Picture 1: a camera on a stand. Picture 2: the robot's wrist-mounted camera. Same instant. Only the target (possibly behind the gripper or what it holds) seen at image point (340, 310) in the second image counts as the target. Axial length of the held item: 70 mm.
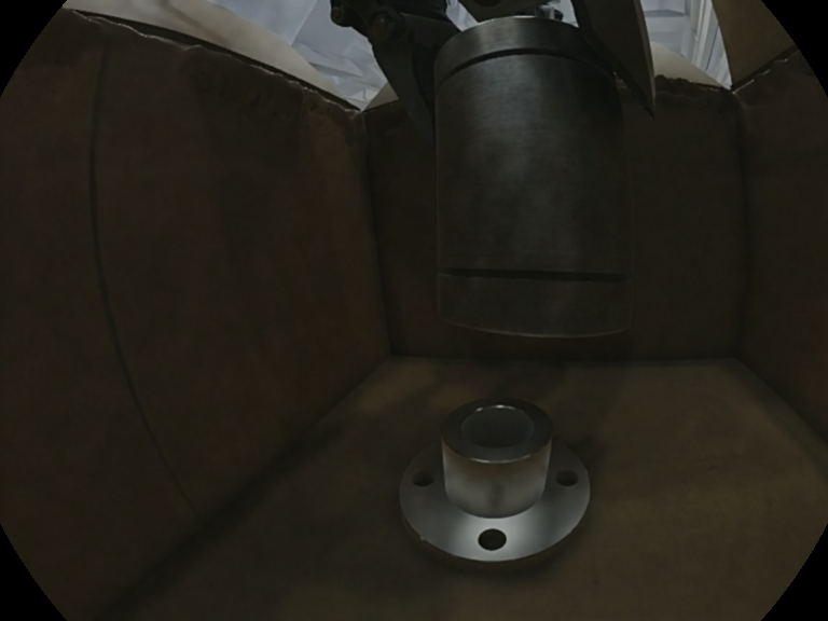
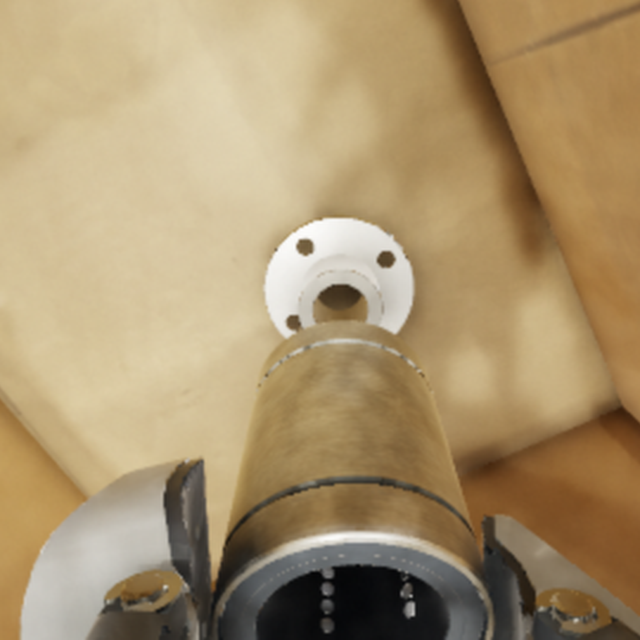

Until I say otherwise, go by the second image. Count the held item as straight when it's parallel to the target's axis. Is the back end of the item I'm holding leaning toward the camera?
No.
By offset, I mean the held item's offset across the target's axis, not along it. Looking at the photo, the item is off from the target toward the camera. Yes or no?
No
